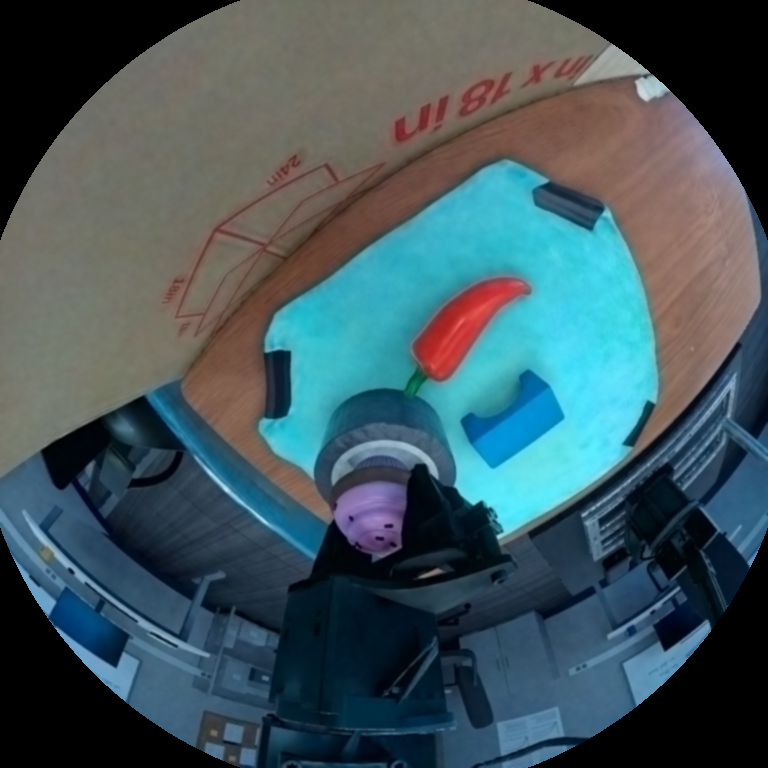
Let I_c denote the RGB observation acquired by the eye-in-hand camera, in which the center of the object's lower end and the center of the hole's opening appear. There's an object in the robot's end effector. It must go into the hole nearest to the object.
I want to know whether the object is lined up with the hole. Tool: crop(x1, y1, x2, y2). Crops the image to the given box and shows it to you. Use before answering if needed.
crop(240, 360, 480, 600)
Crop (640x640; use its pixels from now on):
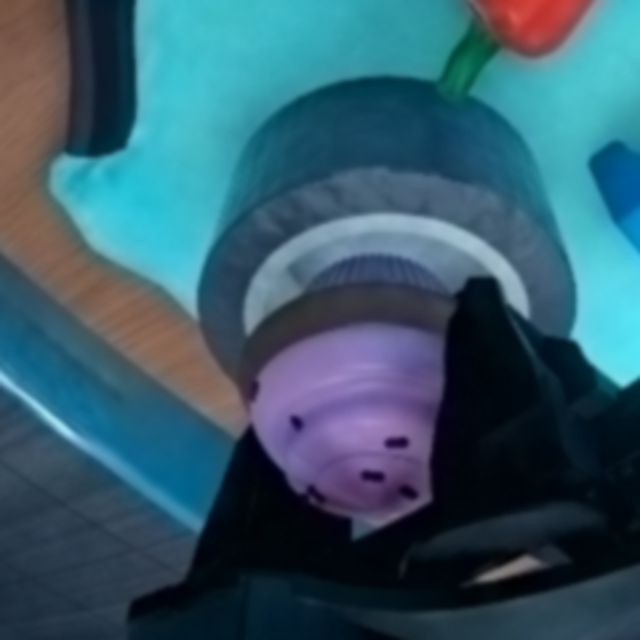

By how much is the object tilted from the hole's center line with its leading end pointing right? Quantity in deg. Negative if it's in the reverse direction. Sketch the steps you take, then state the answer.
Leading end at [376, 306]
50 mm back along its center line: [376, 507]
If it were straight, that would be at [373, 509]
The difference has a component of 2.8 px right
At about 6.27 px/mm, that's 2.8 / 6.27 = 0.4 mm
Its back end leans asin(0.4 / 50) = 0° that way
Answer: 0

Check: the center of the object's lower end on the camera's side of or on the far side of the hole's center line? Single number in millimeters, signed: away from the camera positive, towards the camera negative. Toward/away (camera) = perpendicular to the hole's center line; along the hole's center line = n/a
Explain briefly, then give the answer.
Leading end at [376, 306], hole at [387, 328]
Gap along the axis ≈ 1.4 mm
Pushed straight in, it lands at [376, 302]
Its miss has a component of 26.5 px towards the camera
Scale that way ≈ 3.34 px/mm
Offset = 26.5 / 3.34 = 7.9 mm
Answer: -7.9

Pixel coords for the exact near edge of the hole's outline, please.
[388, 230]

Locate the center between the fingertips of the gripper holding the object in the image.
[389, 372]

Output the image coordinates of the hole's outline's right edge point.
[510, 326]

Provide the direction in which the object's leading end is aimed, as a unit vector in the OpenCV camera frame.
[-0.01, -0.40, 0.92]

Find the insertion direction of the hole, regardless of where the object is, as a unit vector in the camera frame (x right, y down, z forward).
[0.00, -0.41, 0.91]

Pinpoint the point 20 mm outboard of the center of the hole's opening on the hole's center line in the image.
[387, 398]

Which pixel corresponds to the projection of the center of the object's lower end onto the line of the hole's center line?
[387, 333]
